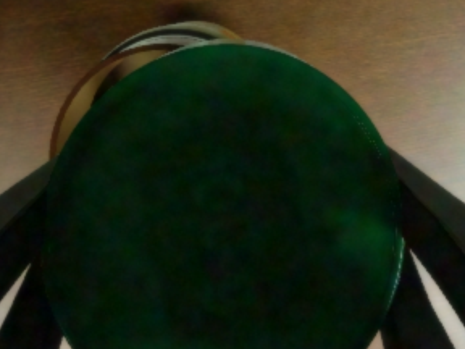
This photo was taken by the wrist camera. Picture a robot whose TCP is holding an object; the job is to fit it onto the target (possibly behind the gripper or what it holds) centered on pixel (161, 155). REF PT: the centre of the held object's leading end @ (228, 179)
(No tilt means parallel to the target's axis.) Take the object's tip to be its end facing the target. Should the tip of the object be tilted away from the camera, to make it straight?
No
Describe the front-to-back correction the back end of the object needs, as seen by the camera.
Leaning away from the camera
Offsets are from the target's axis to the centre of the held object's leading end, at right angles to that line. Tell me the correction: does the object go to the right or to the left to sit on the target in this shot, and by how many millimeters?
To the left, 17.9 millimeters
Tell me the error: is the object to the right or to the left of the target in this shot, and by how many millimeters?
To the right, 17.9 millimeters
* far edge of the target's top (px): (127, 267)
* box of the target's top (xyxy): [49, 43, 272, 270]
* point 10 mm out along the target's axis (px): (152, 172)
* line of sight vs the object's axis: 24 degrees
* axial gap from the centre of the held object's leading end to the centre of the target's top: 11.1 mm
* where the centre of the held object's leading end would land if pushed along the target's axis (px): (230, 159)
